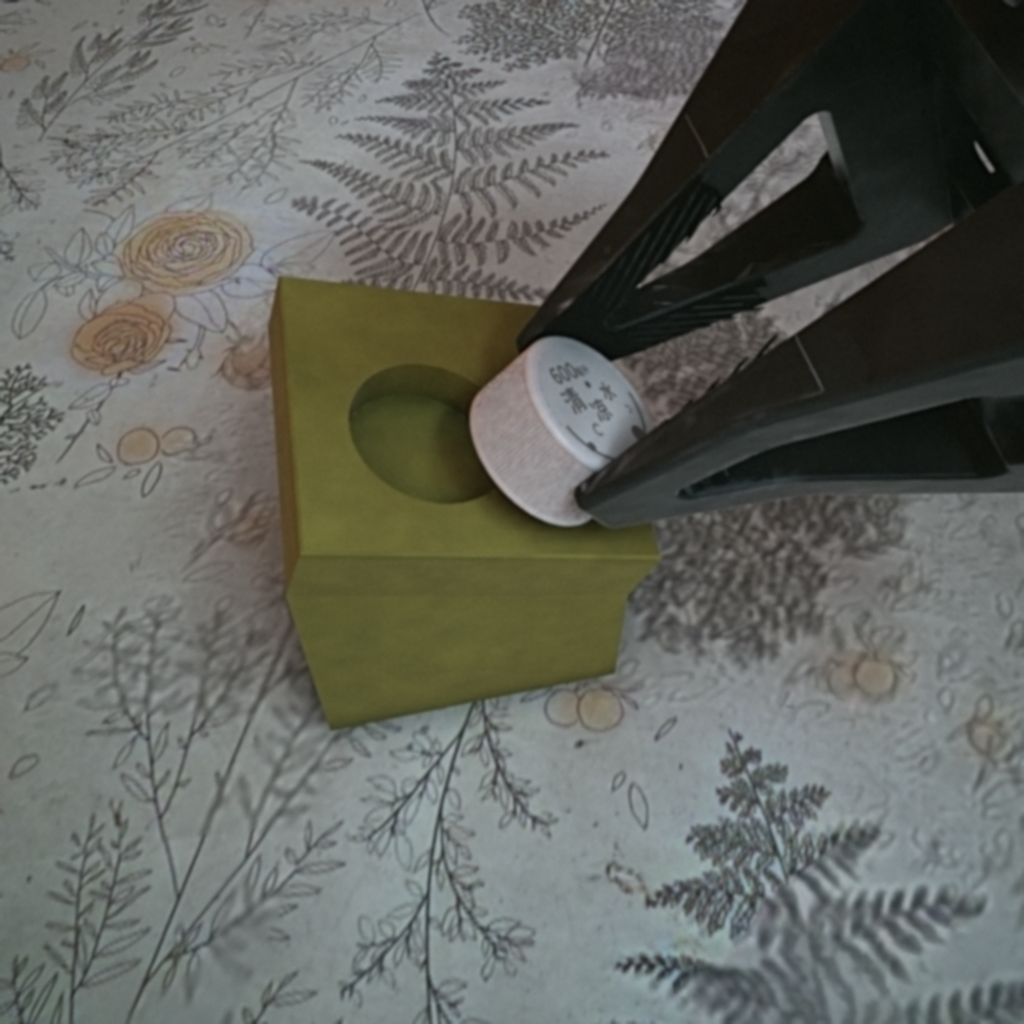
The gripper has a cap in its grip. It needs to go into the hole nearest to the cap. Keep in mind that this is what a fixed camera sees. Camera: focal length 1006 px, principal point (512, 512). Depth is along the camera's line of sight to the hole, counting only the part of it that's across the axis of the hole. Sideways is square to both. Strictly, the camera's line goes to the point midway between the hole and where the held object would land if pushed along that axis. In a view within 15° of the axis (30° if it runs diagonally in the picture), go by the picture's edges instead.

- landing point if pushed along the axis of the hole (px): (525, 471)
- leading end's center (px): (537, 453)
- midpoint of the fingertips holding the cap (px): (559, 433)

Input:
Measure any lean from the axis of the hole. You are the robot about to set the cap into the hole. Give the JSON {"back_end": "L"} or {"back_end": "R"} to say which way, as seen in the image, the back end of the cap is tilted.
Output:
{"back_end": "R"}

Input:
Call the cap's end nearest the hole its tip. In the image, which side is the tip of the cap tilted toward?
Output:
Left
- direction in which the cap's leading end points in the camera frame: [-0.60, 0.49, 0.62]
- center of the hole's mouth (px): (433, 431)
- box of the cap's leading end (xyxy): [469, 383, 601, 526]

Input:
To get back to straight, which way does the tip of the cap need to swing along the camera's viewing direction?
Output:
Away from the camera

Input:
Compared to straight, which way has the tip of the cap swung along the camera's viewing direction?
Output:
Toward the camera
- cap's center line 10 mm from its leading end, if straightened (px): (559, 419)
